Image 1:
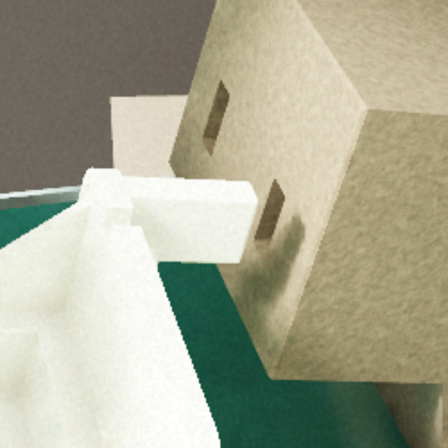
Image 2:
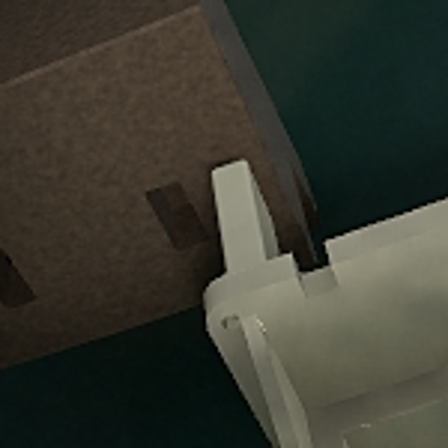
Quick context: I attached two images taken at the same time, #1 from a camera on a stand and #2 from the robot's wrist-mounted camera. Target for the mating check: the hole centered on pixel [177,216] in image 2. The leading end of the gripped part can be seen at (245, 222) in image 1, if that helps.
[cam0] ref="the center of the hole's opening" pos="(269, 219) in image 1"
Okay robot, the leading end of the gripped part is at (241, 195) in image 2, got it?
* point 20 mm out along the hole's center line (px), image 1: (149, 213)
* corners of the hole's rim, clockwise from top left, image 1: (274, 176), (285, 197), (263, 262), (252, 241)
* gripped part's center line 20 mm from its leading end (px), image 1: (116, 218)
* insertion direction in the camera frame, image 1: [0.95, 0.07, 0.31]
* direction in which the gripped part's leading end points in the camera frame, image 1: [0.96, 0.06, 0.28]
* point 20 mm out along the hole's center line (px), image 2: (188, 309)
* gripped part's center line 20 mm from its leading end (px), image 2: (261, 300)
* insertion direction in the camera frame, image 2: [-0.09, -0.47, 0.88]
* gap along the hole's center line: 10 mm
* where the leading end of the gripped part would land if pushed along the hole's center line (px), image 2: (233, 153)
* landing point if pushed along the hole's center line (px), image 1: (306, 226)

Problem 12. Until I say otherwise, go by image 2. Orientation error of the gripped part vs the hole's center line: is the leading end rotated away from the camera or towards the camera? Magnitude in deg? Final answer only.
2° towards

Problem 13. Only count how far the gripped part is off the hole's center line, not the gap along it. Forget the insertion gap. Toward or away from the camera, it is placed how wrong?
Too much toward the camera

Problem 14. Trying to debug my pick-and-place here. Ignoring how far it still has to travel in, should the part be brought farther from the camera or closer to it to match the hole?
Farther

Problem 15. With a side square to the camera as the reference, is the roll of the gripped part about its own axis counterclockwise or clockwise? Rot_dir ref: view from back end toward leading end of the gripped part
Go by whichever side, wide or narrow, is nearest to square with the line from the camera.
counterclockwise
